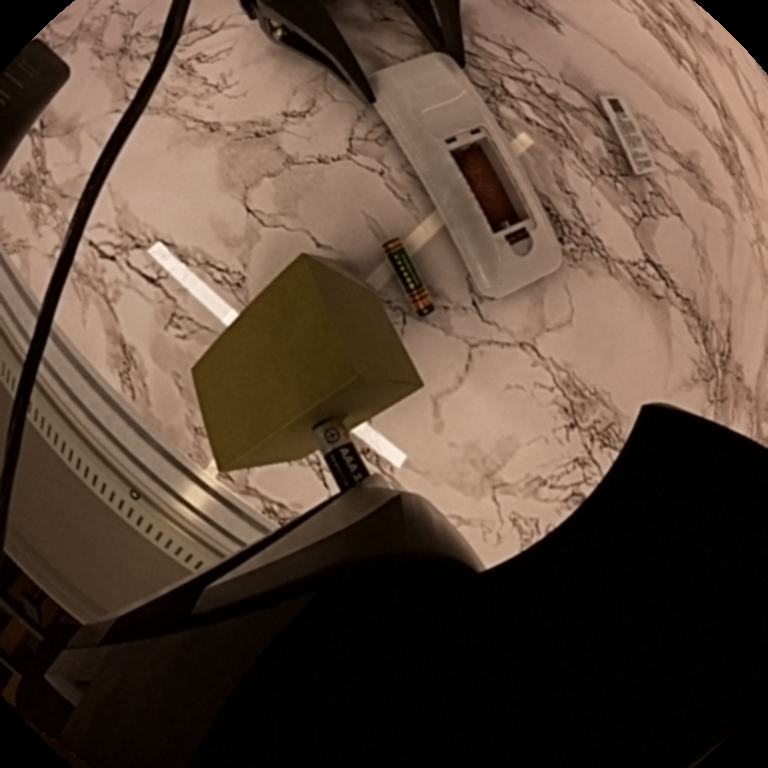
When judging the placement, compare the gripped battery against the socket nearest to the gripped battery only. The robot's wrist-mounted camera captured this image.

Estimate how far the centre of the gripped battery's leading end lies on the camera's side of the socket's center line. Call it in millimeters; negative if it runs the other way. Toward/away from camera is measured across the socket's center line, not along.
9

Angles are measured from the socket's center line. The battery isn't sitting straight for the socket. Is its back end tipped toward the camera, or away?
Toward

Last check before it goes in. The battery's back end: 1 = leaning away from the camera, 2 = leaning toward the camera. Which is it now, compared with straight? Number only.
2

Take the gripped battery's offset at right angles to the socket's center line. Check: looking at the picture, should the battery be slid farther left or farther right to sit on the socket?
Farther right

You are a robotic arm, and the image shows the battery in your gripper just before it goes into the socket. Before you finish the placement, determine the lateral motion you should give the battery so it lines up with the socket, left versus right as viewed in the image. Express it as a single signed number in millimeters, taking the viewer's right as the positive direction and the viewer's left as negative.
+2 mm

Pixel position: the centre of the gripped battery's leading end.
(325, 424)

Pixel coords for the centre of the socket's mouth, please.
(330, 422)

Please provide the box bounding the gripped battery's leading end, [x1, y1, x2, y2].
[310, 415, 340, 432]

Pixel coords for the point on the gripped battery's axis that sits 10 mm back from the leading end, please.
(340, 453)

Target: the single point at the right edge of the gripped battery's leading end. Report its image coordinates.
(340, 416)

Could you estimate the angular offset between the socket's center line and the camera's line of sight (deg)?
75.9

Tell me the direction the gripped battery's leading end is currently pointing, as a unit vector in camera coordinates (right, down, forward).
[-0.48, -0.82, 0.32]

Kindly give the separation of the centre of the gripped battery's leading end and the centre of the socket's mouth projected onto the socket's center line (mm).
2

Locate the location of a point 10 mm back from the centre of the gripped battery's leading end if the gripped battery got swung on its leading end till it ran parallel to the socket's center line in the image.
(338, 454)

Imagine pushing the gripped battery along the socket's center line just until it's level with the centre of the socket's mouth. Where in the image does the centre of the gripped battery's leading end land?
(322, 417)

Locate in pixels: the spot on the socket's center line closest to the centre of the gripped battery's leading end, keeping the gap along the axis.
(333, 428)
